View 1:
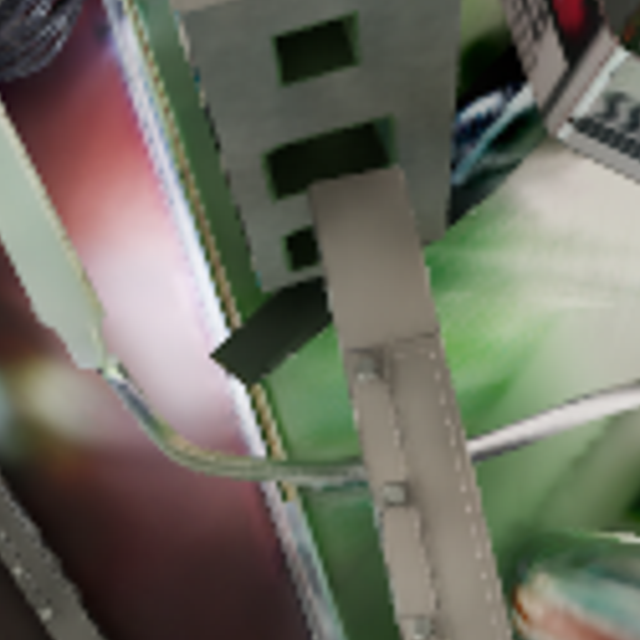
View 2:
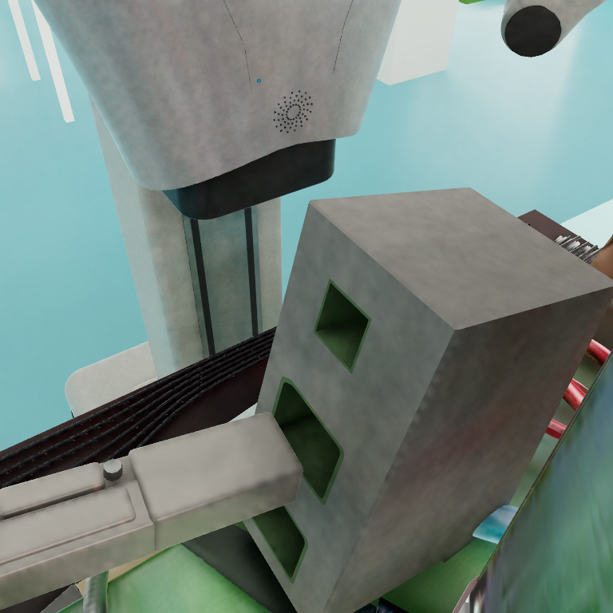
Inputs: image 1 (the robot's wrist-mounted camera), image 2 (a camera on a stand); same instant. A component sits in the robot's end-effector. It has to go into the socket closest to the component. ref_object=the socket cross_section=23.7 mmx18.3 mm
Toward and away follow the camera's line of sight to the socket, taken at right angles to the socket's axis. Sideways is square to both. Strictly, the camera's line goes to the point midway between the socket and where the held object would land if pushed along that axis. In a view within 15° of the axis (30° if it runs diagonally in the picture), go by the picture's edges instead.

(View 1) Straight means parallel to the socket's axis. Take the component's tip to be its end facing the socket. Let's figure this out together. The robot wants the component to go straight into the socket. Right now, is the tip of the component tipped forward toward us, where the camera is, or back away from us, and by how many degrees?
Forward toward us, 4 degrees.
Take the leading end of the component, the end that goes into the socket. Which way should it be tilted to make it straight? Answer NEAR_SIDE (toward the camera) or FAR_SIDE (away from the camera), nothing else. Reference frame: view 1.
FAR_SIDE
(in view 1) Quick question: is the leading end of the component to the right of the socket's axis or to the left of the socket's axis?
Right
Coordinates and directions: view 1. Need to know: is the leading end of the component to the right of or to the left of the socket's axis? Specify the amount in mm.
Right, 2.5 mm
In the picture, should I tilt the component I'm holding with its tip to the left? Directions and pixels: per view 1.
Yes
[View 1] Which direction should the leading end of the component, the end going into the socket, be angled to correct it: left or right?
left
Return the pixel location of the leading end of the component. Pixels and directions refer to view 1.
[354, 186]
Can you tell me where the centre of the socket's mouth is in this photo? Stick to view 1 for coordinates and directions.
[330, 158]
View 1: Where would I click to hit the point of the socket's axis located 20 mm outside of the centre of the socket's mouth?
[362, 249]
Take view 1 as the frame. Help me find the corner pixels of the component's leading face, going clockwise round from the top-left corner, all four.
[305, 182], [402, 162], [400, 189], [309, 208]
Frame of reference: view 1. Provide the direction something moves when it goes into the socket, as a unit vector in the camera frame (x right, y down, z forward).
[-0.30, -0.91, 0.29]
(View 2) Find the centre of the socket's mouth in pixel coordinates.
[303, 437]
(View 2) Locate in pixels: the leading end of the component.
[284, 454]
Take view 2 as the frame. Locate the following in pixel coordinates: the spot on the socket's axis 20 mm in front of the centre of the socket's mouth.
[228, 464]
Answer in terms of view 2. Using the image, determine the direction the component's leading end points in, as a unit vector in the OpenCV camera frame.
[0.87, -0.18, 0.45]
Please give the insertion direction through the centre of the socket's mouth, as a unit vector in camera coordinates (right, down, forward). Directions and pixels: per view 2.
[0.81, -0.17, 0.57]
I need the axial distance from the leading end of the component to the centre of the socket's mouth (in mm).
7.1 mm
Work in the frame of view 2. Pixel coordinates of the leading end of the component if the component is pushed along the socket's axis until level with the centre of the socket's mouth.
[309, 445]
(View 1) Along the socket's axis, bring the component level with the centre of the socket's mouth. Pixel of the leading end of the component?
[343, 154]
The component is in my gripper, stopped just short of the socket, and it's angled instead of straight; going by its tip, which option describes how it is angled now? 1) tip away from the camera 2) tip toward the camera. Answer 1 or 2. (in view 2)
2
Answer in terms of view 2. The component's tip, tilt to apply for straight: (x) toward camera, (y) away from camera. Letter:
y
